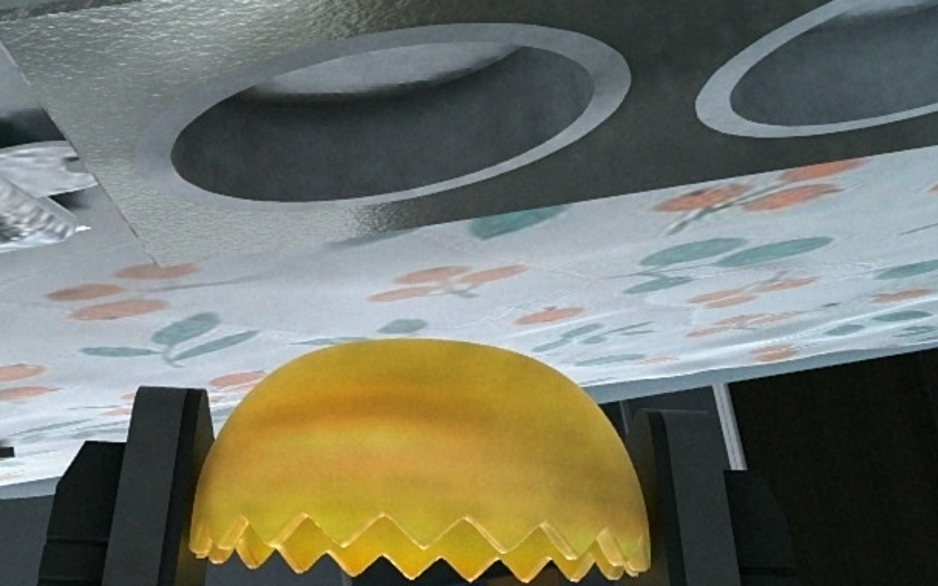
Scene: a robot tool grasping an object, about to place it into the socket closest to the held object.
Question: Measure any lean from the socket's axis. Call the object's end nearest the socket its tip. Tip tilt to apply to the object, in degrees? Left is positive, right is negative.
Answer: +11°

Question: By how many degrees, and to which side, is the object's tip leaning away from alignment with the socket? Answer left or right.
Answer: 11 degrees, right

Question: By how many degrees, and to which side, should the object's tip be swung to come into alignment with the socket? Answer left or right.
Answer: 11 degrees, left

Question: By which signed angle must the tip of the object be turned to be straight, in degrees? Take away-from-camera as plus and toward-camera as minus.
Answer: -6°

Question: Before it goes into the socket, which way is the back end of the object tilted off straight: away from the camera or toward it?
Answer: The back end is tilted 6° toward the camera.

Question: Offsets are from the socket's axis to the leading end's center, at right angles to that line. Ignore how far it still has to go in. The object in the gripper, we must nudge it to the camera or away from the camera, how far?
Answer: To the camera, 2.0 mm.

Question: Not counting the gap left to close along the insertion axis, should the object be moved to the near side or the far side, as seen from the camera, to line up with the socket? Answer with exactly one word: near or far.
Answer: near
